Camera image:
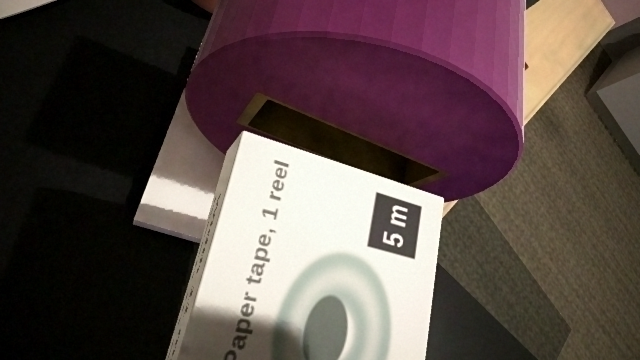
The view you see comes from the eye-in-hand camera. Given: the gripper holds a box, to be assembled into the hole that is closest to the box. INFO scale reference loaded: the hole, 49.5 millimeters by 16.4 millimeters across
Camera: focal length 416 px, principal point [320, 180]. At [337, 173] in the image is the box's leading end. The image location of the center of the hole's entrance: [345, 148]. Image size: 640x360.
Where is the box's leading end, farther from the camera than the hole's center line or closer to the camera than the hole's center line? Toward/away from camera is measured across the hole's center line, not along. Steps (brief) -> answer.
Leading end at [337, 173], hole at [345, 148]
Gap along the axis ≈ 11.4 mm
Pushed straight in, it lands at [345, 129]
Its miss has a component of 18.7 px closer to the camera
Scale that way ≈ 1.87 px/mm
Offset = 18.7 / 1.87 = 10.0 mm
So: closer

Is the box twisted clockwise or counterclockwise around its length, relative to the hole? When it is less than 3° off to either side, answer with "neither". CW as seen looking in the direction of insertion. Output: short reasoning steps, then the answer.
Across its leading end, its midline runs from [234, 138] to [424, 202]
Matched to the hole, that would run from [235, 137] to [422, 203]
So it's rolled about 2° counterclockwise
So: neither

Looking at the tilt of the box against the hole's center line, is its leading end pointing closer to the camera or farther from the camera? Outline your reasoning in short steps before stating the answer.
If it were straight, the box would be seen about 67° from end-on
It's seen about 71° from end-on
Its tail end leans 71 - 67 = 4° farther from the camera, so its leading end points closer to the camera
So: closer
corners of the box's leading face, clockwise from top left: [243, 126], [444, 197], [406, 207], [227, 148]
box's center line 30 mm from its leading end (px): [310, 307]
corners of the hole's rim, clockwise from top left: [267, 98], [440, 171], [402, 187], [247, 125]
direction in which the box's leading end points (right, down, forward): [0.20, -0.93, 0.30]
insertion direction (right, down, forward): [0.19, -0.91, 0.37]
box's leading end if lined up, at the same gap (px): [337, 188]
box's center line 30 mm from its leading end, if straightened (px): [310, 307]
